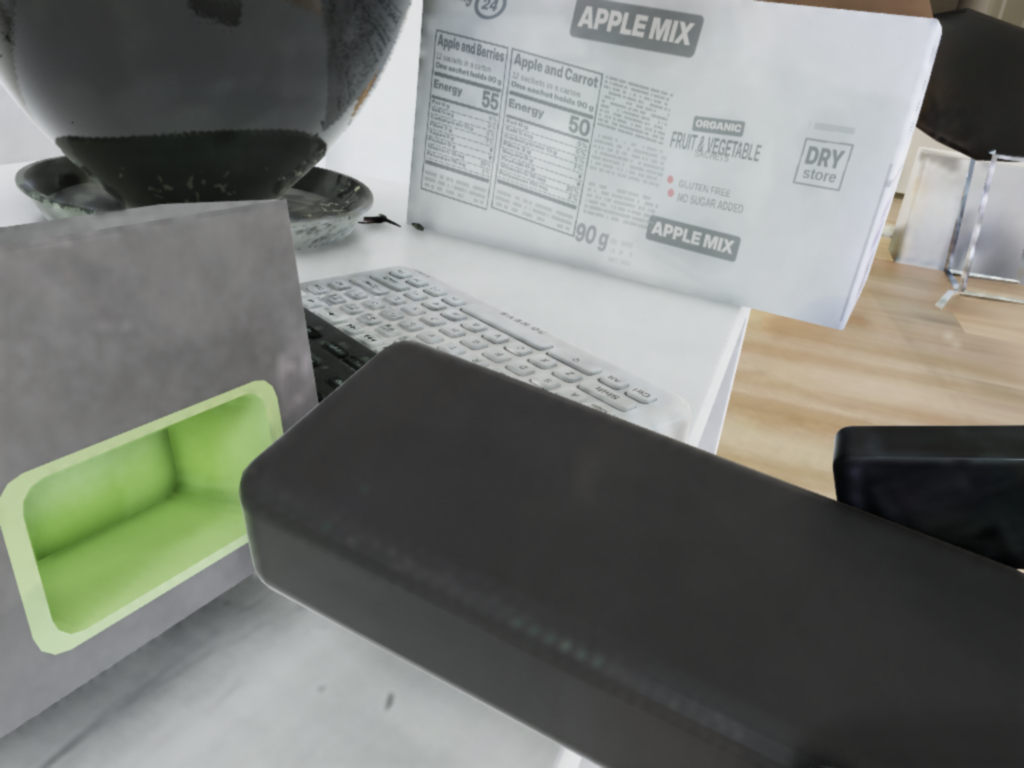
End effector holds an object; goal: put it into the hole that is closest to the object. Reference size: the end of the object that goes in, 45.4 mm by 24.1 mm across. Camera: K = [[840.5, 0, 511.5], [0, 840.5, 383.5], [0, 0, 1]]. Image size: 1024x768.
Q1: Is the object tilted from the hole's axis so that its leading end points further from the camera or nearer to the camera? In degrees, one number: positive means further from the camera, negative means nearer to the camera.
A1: -11
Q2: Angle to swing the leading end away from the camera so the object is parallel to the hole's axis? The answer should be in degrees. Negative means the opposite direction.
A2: +11
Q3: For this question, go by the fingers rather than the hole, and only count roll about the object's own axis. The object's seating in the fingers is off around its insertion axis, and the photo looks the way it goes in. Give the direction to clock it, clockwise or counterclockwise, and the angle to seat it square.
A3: counterclockwise, 3°
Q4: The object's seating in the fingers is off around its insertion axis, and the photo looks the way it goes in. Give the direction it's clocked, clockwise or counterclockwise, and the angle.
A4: clockwise, 3°
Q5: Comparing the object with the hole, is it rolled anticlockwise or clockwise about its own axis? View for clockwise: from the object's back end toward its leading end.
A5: anticlockwise
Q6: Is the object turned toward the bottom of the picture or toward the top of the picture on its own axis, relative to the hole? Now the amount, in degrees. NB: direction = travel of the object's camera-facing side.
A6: down, 15°
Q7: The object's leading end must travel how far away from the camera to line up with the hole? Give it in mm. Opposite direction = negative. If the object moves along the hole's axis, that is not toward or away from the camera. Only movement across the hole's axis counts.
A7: -13.7
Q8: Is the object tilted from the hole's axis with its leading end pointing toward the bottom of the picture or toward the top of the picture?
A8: up
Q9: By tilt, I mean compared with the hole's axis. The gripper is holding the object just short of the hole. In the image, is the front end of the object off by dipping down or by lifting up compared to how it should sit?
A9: up
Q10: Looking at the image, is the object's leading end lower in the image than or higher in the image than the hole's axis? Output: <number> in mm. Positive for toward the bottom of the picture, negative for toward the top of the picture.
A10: -13.5
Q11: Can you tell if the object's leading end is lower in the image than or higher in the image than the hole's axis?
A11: higher
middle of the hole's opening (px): [171, 501]
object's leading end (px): [323, 445]
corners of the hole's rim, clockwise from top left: [15, 488], [262, 387], [284, 511], [59, 645]
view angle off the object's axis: 60°
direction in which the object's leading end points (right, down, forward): [-0.88, -0.34, 0.34]
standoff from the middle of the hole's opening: 17.1 mm
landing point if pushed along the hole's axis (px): [251, 434]
